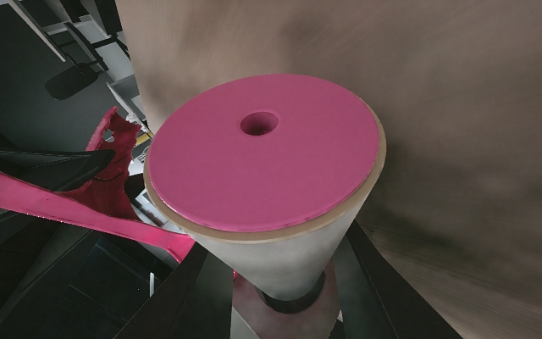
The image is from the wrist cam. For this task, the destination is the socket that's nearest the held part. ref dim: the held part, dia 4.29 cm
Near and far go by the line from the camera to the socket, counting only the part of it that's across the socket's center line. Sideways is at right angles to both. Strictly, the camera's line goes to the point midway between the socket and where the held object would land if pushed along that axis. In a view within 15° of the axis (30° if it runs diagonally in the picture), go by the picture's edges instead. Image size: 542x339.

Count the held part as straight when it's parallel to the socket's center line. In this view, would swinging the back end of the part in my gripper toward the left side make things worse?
No
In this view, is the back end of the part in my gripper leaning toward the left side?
No
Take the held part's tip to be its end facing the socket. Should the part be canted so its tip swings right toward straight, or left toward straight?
Right
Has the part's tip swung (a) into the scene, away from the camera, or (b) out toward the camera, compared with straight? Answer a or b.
a
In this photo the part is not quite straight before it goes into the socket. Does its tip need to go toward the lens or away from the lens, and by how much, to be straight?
Toward the lens, 7°
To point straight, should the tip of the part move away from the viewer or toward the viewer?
toward
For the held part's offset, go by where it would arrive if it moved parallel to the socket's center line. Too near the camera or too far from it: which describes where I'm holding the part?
Too far from it.
